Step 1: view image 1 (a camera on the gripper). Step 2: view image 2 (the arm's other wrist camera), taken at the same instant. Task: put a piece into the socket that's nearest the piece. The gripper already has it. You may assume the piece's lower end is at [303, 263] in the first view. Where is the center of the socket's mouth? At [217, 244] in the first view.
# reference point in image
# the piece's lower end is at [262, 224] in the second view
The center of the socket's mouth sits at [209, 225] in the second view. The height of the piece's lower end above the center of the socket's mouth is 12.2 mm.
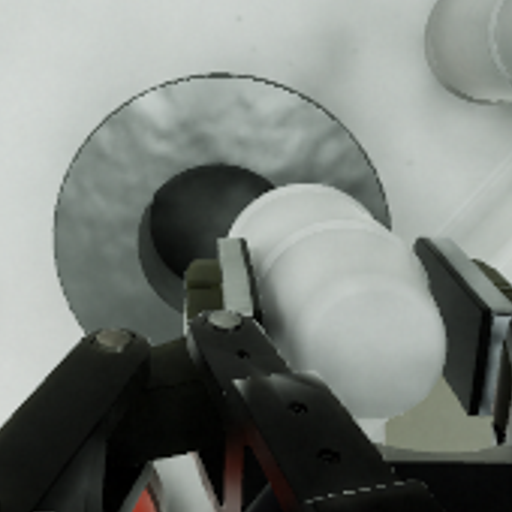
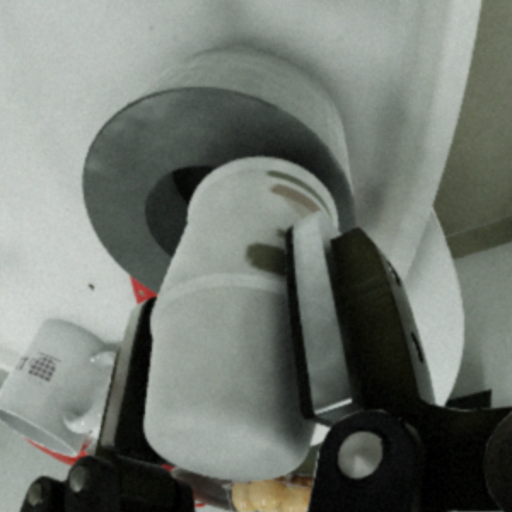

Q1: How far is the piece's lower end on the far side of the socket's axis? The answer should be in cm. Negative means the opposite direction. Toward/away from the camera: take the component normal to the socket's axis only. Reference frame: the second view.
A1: -1.69

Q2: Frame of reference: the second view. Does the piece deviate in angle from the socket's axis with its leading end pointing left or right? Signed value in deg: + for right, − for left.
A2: -1

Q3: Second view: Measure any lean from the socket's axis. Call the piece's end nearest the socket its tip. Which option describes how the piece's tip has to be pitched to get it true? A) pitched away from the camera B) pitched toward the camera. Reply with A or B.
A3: B

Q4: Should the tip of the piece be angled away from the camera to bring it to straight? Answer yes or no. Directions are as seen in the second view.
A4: no
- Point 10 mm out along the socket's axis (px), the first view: [217, 253]
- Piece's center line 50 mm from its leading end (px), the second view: [239, 368]
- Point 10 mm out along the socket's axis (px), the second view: [202, 244]
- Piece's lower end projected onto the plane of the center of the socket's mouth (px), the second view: [267, 200]
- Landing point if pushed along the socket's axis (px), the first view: [299, 251]

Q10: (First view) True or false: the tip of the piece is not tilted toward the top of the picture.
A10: True
